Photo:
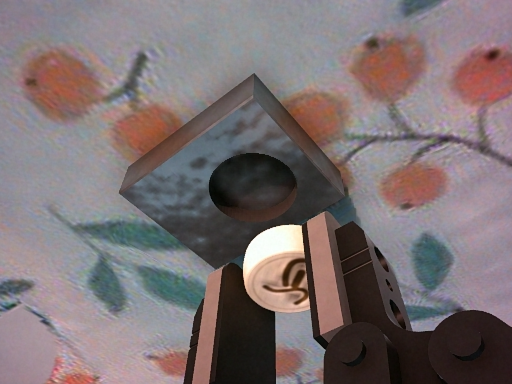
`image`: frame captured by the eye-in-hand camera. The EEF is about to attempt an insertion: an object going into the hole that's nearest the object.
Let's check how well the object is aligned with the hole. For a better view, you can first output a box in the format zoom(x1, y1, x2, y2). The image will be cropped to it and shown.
zoom(160, 70, 450, 360)
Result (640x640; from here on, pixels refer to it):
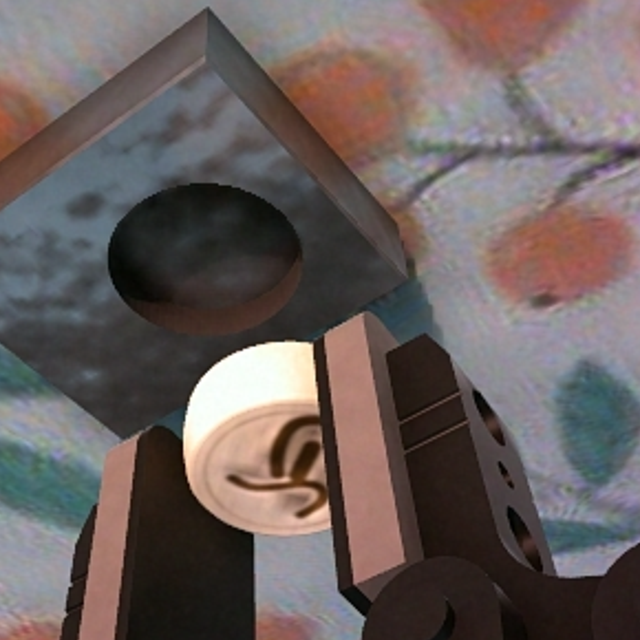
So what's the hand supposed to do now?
Swing the object's tail end 2 degrees farther from the camera, pivoting on its leading end. Shift the object 10 mm left and 4 mm closer to the camera. Then slide it straight in.
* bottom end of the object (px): [284, 412]
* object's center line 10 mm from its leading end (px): [289, 472]
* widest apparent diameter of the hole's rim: 195 px
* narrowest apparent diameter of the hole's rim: 151 px
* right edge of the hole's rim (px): [303, 263]
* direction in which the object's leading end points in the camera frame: [0.00, -0.60, 0.80]
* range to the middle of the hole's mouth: 15.1 cm
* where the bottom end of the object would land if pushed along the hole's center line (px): [278, 284]
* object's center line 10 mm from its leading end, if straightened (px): [287, 474]
